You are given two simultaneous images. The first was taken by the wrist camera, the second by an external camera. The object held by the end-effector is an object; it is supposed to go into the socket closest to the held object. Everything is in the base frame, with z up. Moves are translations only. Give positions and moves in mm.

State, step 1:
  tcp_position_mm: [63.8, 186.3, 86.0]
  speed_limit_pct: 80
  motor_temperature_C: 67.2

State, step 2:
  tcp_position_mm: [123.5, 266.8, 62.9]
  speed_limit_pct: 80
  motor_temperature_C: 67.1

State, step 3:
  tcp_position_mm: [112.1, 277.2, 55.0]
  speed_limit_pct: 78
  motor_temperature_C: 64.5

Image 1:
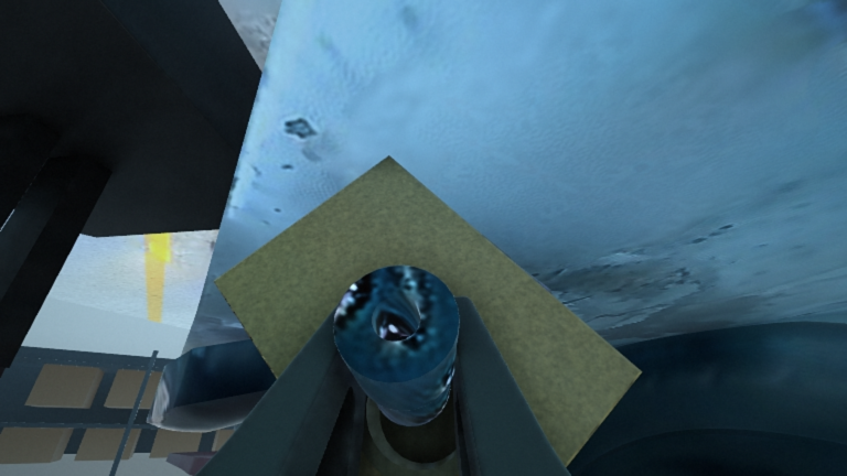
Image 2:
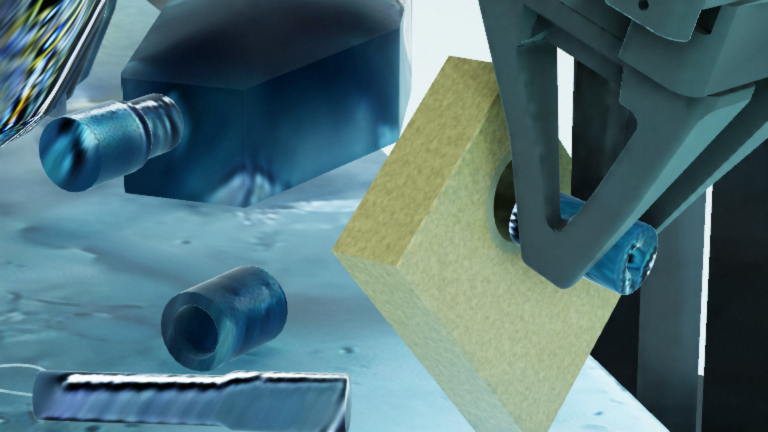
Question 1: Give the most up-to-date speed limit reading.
78%

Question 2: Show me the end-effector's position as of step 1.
[63.8, 186.3, 86.0]
